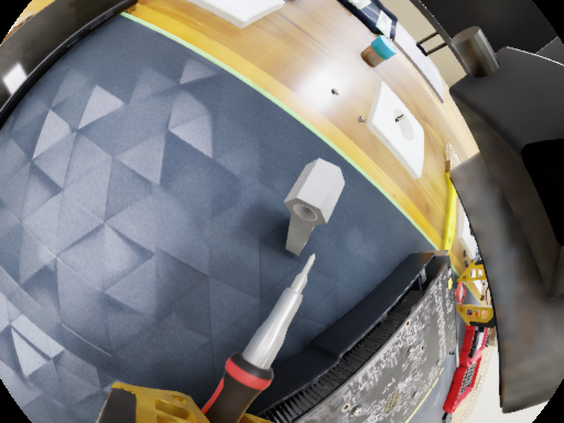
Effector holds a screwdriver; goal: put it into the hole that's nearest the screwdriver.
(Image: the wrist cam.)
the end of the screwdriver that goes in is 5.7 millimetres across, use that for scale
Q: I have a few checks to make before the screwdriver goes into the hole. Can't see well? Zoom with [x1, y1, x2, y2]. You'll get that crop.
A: [220, 130, 400, 310]
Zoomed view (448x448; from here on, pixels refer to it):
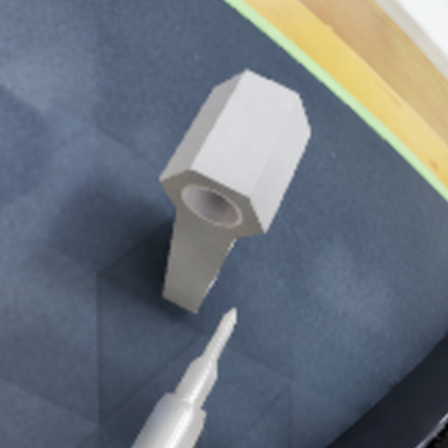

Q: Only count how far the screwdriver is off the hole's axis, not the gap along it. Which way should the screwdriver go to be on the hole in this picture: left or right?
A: left

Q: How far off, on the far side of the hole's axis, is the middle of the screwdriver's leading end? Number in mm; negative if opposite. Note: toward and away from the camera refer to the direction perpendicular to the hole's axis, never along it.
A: 6.3

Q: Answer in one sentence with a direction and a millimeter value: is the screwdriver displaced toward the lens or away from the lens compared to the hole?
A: It is displaced 6.3 mm away from the lens.

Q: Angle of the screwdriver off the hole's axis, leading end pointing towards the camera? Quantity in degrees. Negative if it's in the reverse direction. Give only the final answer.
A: 0

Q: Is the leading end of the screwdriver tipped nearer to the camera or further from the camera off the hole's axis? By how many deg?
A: 0°
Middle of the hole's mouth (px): (211, 206)
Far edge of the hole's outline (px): (207, 219)
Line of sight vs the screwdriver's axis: 71°
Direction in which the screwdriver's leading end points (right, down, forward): [0.47, -0.78, 0.41]
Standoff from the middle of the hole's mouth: 9.4 mm
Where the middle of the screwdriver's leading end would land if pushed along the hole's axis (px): (261, 253)
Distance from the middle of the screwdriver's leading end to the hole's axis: 11.2 mm
